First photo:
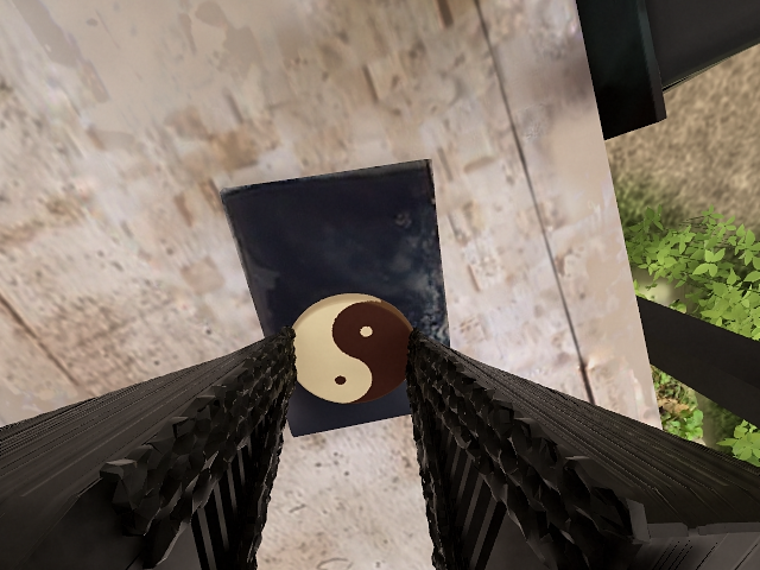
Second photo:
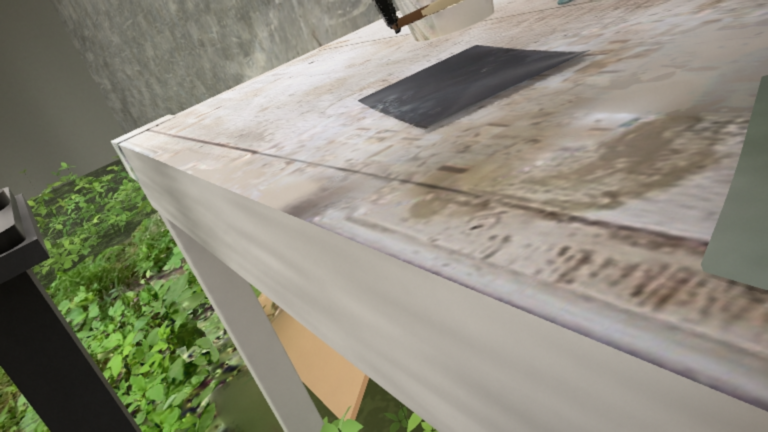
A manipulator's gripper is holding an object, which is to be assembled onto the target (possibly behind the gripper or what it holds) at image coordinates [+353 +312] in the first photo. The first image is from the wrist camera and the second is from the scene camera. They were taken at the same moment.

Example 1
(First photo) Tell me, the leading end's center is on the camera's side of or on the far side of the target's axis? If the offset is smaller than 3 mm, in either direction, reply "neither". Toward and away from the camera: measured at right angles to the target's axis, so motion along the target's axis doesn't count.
neither
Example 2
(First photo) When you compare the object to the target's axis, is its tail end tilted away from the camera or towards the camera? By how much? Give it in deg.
Away, 6.9°
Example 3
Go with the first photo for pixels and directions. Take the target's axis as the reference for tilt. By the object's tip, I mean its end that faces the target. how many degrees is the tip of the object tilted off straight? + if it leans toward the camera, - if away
+6.9°
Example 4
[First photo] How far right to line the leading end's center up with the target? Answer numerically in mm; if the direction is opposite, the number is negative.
0.0
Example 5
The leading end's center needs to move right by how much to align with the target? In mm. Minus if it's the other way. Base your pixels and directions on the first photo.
0.0
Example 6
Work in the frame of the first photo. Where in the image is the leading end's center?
[352, 349]
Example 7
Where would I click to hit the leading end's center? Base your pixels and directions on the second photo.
[433, 13]
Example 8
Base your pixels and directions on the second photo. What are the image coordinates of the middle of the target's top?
[455, 81]
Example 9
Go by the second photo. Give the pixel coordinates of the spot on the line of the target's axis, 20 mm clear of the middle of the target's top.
[443, 41]
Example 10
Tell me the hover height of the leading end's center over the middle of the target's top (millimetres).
33.9 mm
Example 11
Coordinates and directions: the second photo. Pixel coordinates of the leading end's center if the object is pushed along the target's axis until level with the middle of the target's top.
[456, 81]
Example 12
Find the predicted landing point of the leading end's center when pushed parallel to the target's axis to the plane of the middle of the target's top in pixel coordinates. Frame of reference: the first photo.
[354, 311]
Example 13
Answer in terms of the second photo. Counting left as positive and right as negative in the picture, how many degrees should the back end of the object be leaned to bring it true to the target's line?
-2.0°
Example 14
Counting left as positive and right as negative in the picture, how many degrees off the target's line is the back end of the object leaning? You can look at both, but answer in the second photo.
2.0°
